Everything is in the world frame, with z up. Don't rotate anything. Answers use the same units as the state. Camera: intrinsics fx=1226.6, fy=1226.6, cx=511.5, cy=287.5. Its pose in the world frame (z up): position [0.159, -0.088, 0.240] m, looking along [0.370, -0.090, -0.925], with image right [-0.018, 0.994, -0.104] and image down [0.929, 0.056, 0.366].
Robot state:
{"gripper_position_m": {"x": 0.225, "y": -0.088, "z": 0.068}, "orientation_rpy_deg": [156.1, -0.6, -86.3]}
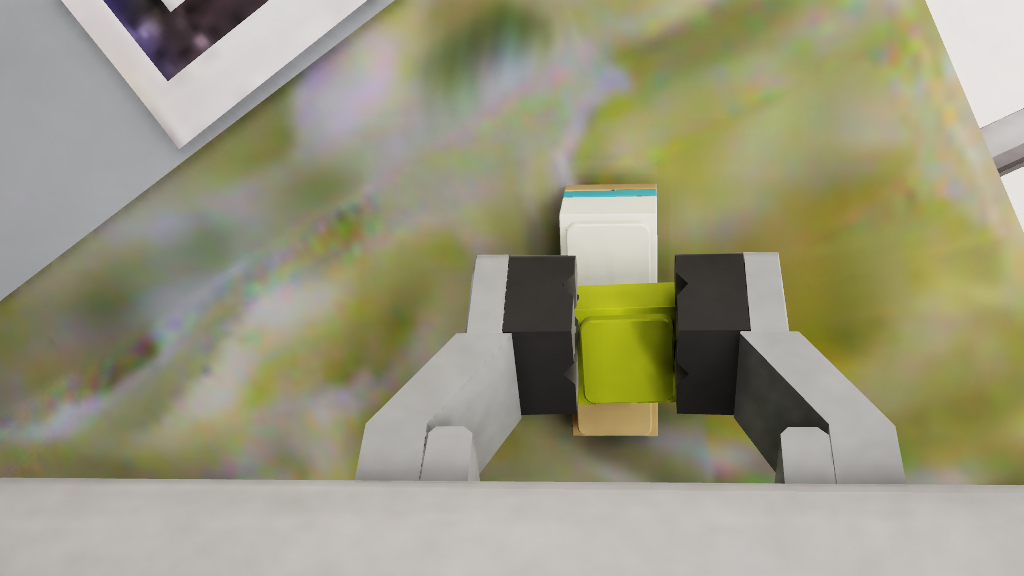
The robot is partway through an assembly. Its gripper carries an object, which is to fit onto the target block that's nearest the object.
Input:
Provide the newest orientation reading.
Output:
[156.1, -0.6, -86.3]
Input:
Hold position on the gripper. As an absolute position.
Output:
{"x": 0.225, "y": -0.088, "z": 0.068}
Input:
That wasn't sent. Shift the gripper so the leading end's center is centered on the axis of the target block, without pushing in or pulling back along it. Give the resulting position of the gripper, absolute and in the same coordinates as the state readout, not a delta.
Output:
{"x": 0.222, "y": -0.091, "z": 0.068}
